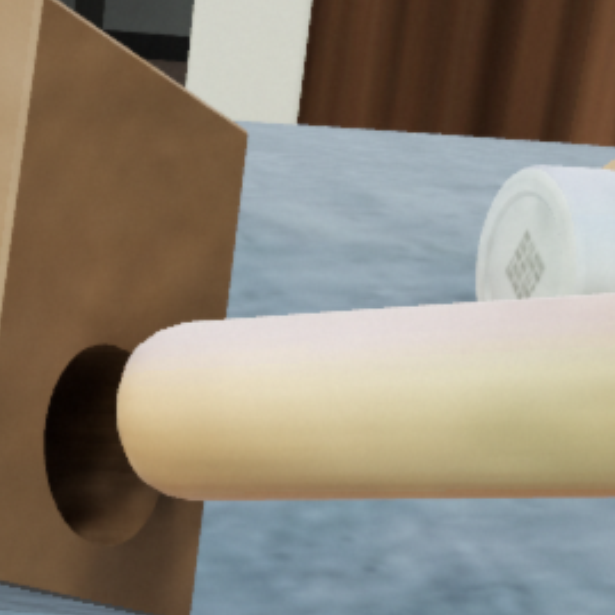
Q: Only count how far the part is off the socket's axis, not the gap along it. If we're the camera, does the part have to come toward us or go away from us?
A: toward us
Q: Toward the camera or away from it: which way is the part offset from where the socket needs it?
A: Away
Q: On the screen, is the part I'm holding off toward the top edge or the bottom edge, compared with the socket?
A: top
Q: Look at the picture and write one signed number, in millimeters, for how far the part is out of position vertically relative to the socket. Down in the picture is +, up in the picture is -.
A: -2.8 mm
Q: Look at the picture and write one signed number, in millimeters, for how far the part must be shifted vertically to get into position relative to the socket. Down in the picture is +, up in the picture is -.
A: +2.8 mm
